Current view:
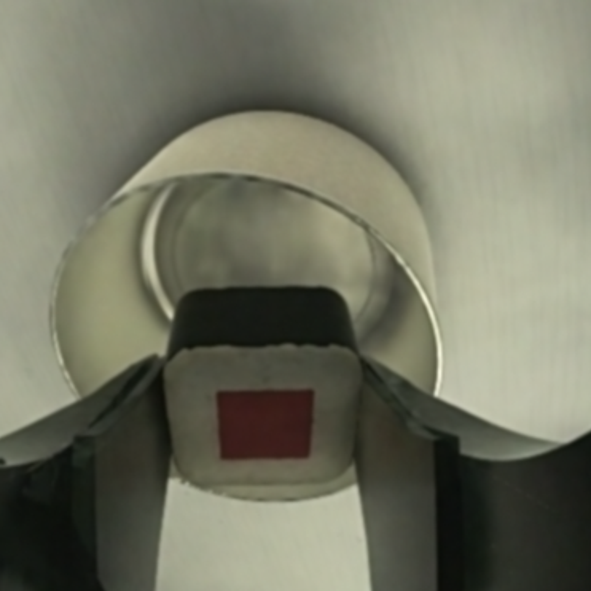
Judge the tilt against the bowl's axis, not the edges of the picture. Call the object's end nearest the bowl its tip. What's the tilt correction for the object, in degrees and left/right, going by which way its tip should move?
11.3° right
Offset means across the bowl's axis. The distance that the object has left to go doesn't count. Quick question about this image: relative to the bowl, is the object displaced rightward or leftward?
It's displaced rightward.
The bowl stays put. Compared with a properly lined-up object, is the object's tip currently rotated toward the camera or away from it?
The tip is rotated 3.6° away from the camera.
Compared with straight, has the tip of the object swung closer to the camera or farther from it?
farther
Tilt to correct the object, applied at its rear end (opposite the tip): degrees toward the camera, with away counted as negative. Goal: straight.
-3.6°
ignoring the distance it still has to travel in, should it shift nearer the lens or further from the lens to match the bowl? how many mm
further from the lens, 14.6 mm
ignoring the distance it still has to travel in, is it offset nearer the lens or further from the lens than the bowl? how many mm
nearer the lens, 14.6 mm
